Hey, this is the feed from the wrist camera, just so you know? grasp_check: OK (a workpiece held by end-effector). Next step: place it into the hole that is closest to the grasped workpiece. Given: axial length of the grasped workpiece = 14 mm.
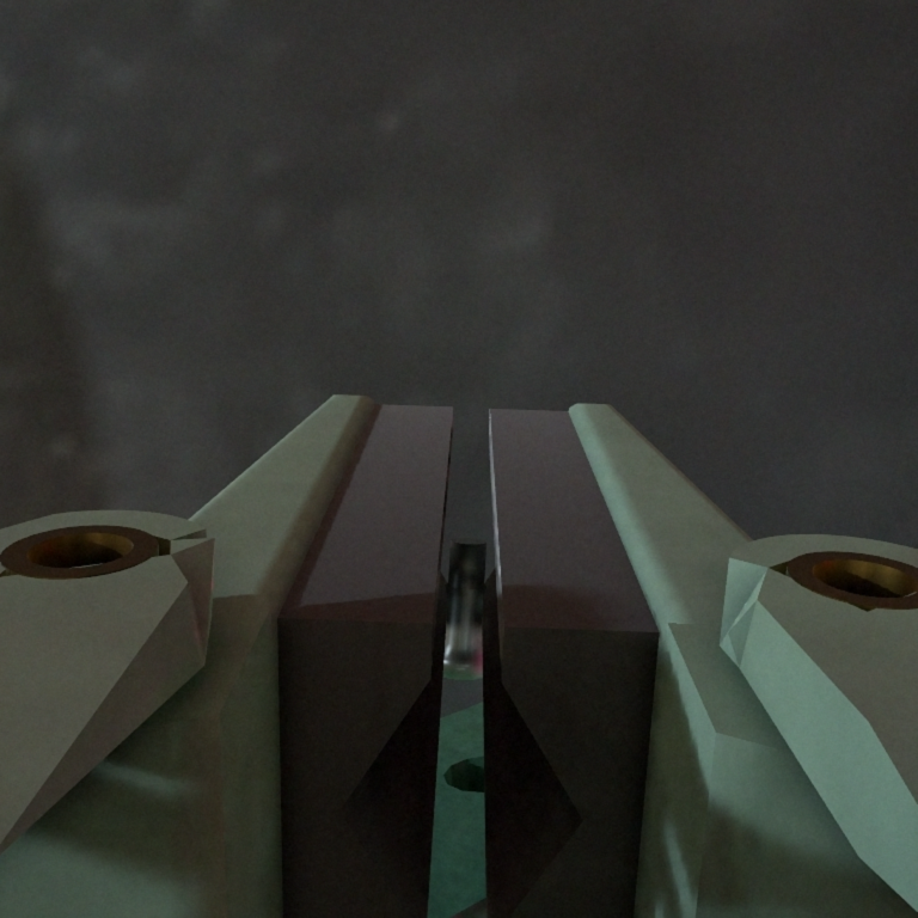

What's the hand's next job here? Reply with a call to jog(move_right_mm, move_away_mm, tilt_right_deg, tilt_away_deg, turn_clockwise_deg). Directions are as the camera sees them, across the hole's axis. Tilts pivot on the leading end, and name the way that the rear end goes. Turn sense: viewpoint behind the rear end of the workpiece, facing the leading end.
jog(1.6, -1.6, -7, -1, 0)
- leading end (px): [461, 674]
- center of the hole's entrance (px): [485, 773]
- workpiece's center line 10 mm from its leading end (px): [466, 576]
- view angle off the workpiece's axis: 73°
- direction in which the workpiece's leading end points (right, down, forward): [-0.05, 0.99, 0.09]
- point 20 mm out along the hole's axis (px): [470, 577]
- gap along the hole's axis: 10 mm
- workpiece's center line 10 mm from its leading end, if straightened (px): [453, 576]
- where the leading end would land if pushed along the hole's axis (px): [468, 767]
